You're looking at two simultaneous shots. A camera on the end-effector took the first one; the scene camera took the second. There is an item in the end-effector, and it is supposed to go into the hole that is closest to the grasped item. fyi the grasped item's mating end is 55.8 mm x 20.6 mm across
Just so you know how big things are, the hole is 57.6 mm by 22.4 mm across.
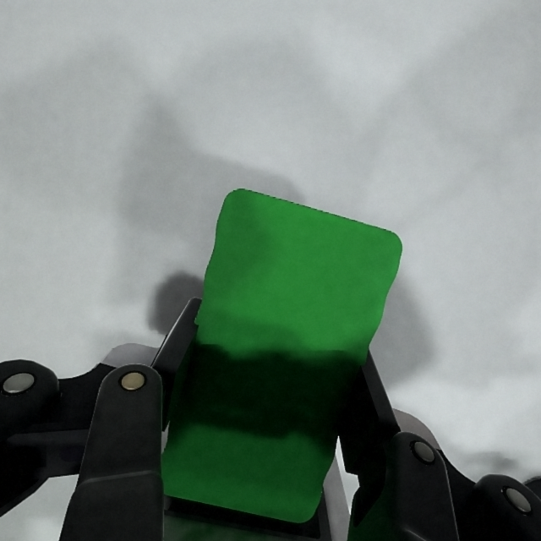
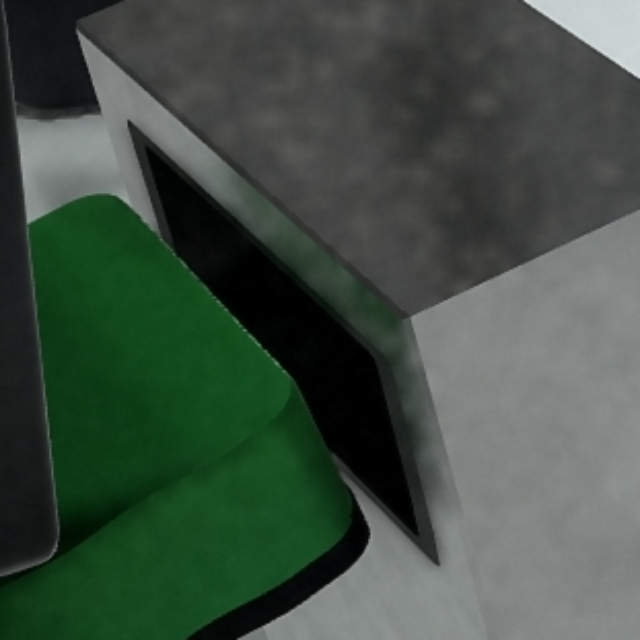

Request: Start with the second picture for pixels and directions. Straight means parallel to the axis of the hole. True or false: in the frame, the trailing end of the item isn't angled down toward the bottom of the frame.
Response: False

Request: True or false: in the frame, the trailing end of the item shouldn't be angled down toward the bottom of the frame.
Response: True

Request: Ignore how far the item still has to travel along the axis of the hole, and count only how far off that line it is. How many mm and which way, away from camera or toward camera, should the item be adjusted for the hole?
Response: 5 mm away from the camera.

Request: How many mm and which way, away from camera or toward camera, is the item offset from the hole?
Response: 5 mm toward the camera.

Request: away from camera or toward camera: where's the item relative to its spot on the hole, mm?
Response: toward camera, 5 mm

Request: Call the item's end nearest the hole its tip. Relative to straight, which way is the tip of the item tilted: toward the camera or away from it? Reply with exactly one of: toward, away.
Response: toward

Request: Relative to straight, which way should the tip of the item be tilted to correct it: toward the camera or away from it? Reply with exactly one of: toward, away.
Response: away
